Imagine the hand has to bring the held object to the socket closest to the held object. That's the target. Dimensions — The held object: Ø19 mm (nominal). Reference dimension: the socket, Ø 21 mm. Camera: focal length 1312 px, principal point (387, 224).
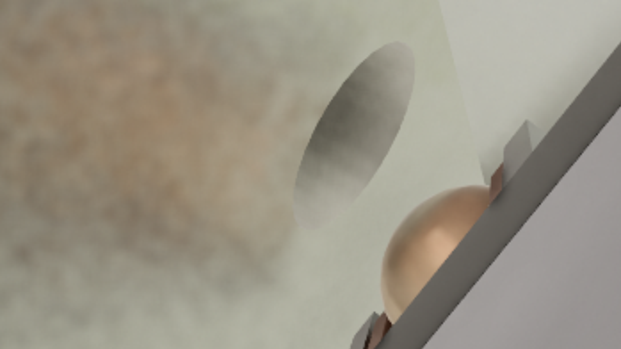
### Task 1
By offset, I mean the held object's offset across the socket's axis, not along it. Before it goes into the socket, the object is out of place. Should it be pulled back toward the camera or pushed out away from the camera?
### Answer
Pulled back
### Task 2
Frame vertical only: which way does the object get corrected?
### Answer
Toward the top
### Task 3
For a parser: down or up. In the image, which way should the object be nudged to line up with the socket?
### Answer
up
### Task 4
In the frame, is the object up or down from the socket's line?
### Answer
It's down from the line in the frame.
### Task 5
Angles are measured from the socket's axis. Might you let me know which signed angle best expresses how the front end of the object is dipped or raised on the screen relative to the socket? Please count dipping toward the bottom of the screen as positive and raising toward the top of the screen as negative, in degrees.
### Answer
-13°
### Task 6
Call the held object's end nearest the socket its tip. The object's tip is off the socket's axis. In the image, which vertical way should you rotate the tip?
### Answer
Down
